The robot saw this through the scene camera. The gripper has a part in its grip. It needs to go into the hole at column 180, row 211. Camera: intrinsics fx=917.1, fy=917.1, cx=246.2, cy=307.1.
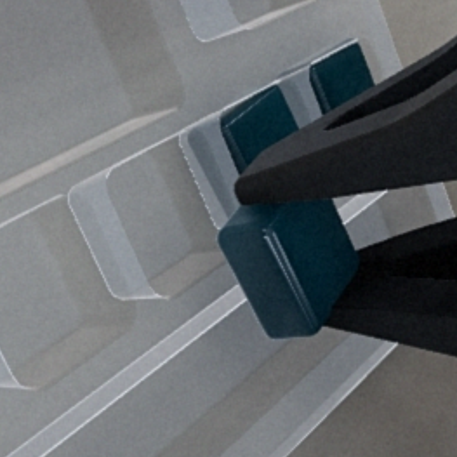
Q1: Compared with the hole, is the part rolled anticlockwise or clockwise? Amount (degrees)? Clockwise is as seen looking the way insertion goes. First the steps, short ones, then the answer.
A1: Across its leading end, its midline runs from [237, 200] to [291, 307]
Matched to the hole, that would run from [243, 195] to [286, 312]
So it's rolled about 10° anticlockwise
=> anticlockwise, 10°
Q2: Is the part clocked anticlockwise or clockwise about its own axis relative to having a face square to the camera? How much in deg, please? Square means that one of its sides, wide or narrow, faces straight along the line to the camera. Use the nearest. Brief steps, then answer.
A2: Across its leading end, its midline runs from [237, 200] to [291, 307]
Square to the camera, that would run from [254, 191] to [275, 319]
So it's rolled about 29° anticlockwise
=> anticlockwise, 29°
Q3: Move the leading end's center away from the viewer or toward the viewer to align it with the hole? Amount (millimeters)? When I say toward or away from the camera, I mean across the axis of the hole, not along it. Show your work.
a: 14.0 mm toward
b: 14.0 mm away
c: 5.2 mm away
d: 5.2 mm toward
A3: Leading end at [265, 255], hole at [180, 211]
Gap along the axis ≈ 11.3 mm
Pushed straight in, it lands at [215, 264]
Its miss has a component of 23.2 px away from the viewer
Scale that way ≈ 4.48 px/mm
Offset = 23.2 / 4.48 = 5.2 mm
=> d
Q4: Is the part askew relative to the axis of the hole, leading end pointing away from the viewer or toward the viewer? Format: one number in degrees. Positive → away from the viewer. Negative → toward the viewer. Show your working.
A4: If it were straight, the part would be seen about 47° from end-on
It's seen about 55° from end-on
Its back end leans 55 - 47 = 8° away from the viewer, so its leading end points toward the viewer
=> -8
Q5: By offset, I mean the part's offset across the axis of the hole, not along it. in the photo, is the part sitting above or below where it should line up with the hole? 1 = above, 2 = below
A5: 2
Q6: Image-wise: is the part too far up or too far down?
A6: Too far down
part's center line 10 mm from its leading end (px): [319, 246]
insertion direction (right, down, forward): [-0.71, 0.09, 0.70]
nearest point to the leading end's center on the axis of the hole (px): [229, 199]
